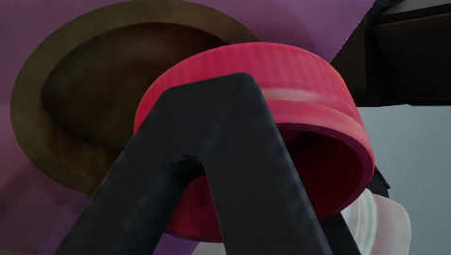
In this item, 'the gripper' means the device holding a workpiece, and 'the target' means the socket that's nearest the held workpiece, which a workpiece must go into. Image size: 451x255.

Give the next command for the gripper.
Tilt the workpiece's back end 6.8° to the right and 9.7° toward the viewer, pivoting on its leading end. Shift the workpiece 17.0 mm to the left. Then push it straight in.
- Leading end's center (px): (240, 110)
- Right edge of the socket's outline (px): (254, 86)
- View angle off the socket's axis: 42.7°
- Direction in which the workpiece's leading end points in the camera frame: [-0.12, -0.82, 0.55]
